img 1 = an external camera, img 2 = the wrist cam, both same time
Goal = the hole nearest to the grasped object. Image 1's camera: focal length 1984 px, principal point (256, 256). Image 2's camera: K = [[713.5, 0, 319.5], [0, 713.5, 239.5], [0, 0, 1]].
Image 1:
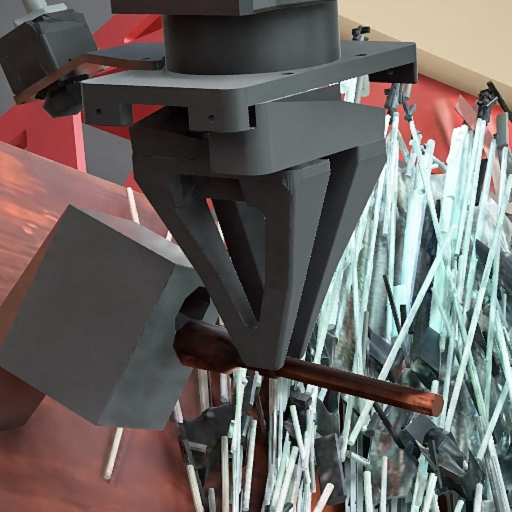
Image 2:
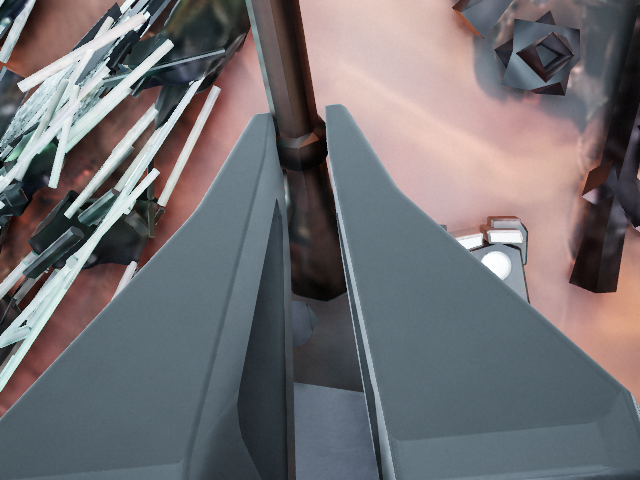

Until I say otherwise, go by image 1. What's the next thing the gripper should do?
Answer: Tilt the grasped object's tail end 13° toward the bottom of the picture and 10° further from the camera, pivoting on its leading end. Shift the grasped object 10 mm toward the top of the picture and 9 mm further from the camera. Then slide it straight in.
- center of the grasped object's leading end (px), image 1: (183, 340)
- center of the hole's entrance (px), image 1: (192, 311)
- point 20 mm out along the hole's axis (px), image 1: (237, 337)
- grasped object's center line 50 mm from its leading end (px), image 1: (302, 371)
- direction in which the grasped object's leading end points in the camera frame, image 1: [-0.81, -0.18, 0.56]
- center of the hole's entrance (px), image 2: (271, 326)
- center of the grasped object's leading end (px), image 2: (325, 279)
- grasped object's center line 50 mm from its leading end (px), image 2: (287, 79)
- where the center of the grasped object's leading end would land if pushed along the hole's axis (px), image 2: (331, 306)
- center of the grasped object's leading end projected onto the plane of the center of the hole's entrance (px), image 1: (167, 331)
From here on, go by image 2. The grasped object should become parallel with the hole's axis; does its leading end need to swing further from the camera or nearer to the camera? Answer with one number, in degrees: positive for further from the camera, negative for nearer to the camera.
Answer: -16
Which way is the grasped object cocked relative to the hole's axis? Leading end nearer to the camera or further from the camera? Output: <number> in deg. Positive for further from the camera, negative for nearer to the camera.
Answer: +16
